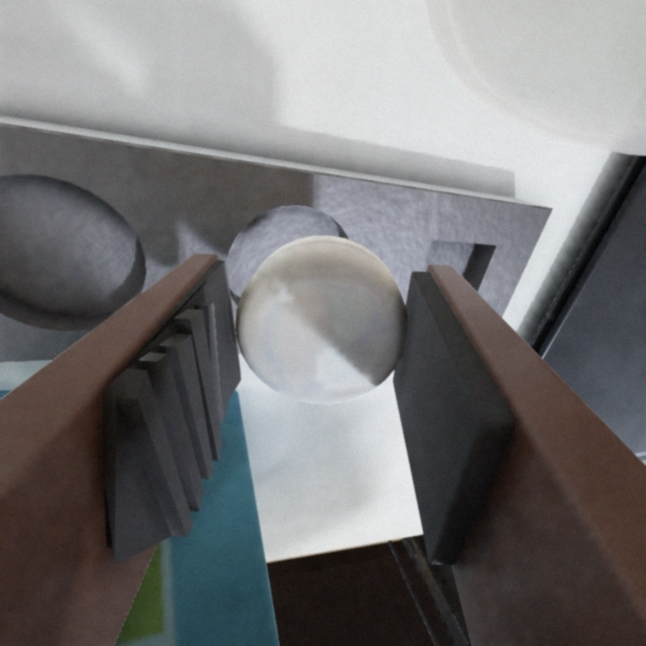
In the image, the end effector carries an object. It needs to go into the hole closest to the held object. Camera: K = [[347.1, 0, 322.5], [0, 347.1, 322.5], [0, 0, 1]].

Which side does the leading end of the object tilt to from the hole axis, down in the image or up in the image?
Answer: down

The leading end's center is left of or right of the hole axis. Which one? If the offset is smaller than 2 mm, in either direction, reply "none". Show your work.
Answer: Leading end at (323, 311), hole at (293, 272)
Gap along the axis ≈ 29.1 mm
Pushed straight in, it lands at (291, 262)
Its miss has a component of 1.4 px left
Scale that way ≈ 3.51 px/mm
Offset = 1.4 / 3.51 = 0.4 mm
Answer: none

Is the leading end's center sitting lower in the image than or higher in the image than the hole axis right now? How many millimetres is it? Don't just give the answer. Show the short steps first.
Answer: Leading end at (323, 311), hole at (293, 272)
Gap along the axis ≈ 29.1 mm
Pushed straight in, it lands at (291, 262)
Its miss has a component of 10.3 px up in the image
Scale that way ≈ 3.35 px/mm
Offset = 10.3 / 3.35 = 3.1 mm
Answer: higher, 3.1 mm

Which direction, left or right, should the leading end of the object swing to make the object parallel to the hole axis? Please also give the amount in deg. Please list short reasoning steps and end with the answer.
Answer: Leading end at (323, 311)
10 mm back along its center line: (321, 332)
If it were straight, that would be at (339, 337)
The difference has a component of 17.5 px left
At about 5.21 px/mm, that's 17.5 / 5.21 = 3.4 mm
Its tail end leans asin(3.4 / 10) = 20° that way, so its leading end points right
Answer: left, 20 deg

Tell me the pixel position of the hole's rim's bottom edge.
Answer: (295, 327)

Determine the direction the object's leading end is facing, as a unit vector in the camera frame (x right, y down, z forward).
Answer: [0.03, -0.40, 0.91]
